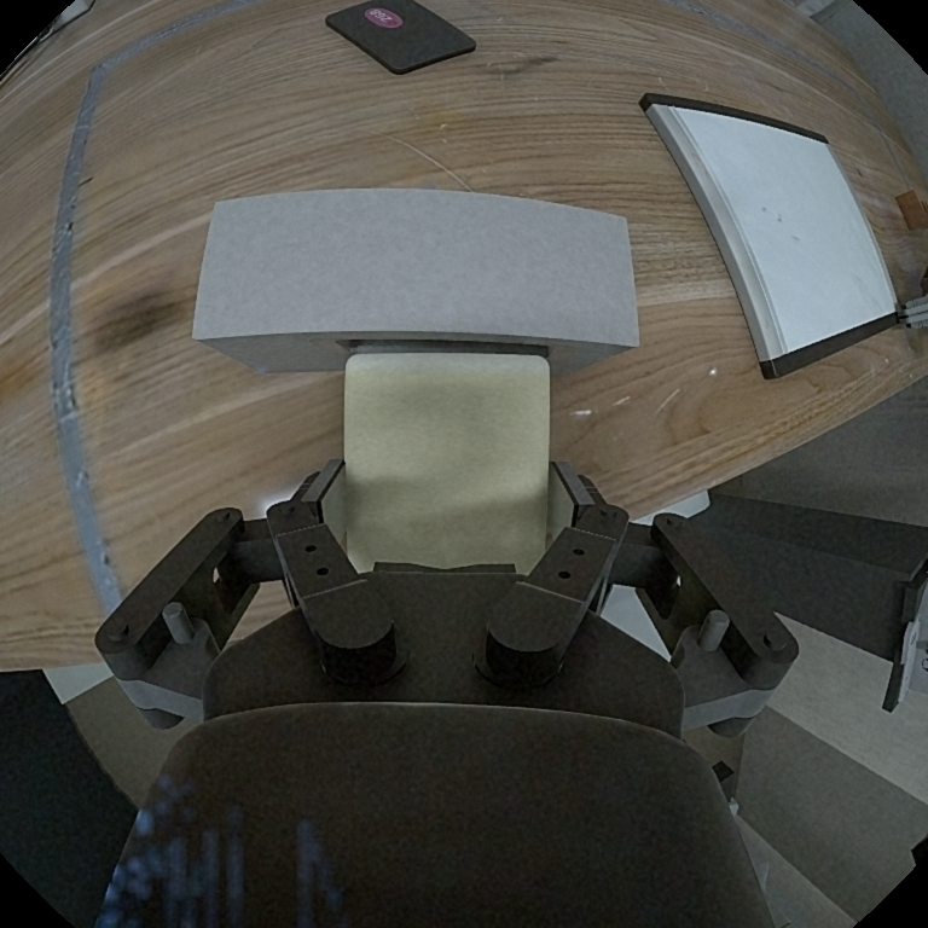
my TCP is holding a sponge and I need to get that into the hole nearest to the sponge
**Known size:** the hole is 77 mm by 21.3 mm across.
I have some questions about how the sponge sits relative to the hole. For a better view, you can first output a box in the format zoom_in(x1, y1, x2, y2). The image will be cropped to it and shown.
zoom_in(290, 260, 710, 680)
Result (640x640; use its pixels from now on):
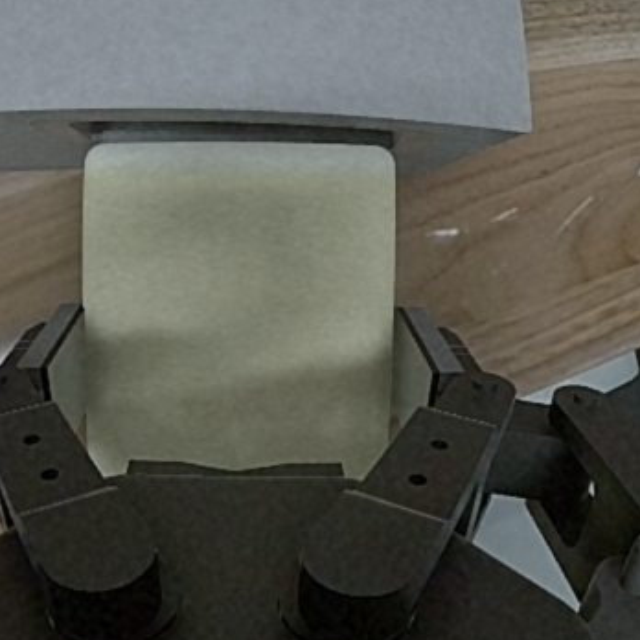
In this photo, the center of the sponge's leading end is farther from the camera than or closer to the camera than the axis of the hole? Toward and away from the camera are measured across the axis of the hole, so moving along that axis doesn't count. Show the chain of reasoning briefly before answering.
Leading end at [245, 145], hole at [242, 134]
Gap along the axis ≈ 1.0 mm
Pushed straight in, it lands at [245, 141]
Its miss has a component of 7.6 px farther from the camera
Scale that way ≈ 0.97 px/mm
Offset = 7.6 / 0.97 = 7.8 mm
Answer: farther
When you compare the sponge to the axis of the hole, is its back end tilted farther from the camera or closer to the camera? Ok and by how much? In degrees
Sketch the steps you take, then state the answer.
If it were straight, the sponge would be seen about 78° from end-on
It's seen about 79° from end-on
Its back end leans 79 - 78 = 1° farther from the camera, so its leading end points closer to the camera
Answer: farther, 1°
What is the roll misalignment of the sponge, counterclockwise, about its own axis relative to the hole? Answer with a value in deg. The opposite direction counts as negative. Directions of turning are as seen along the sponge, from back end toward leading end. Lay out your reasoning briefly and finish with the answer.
Across its leading end, its midline runs from [101, 146] to [390, 149]
Matched to the hole, that would run from [98, 143] to [385, 153]
So it's rolled about 7° counterclockwise
Answer: +7
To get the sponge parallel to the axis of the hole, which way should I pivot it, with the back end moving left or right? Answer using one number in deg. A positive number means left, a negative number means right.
-1
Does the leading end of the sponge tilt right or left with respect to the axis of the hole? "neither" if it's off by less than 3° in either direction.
neither
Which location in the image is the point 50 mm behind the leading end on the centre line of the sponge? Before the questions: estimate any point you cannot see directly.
[243, 354]
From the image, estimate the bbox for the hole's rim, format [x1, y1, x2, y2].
[68, 120, 402, 149]
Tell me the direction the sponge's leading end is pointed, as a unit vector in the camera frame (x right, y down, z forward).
[0.01, -1.00, -0.06]
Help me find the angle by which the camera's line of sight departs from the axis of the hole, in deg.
76°
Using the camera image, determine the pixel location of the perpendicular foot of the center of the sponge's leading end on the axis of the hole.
[242, 138]
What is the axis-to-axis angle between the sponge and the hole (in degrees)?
1°
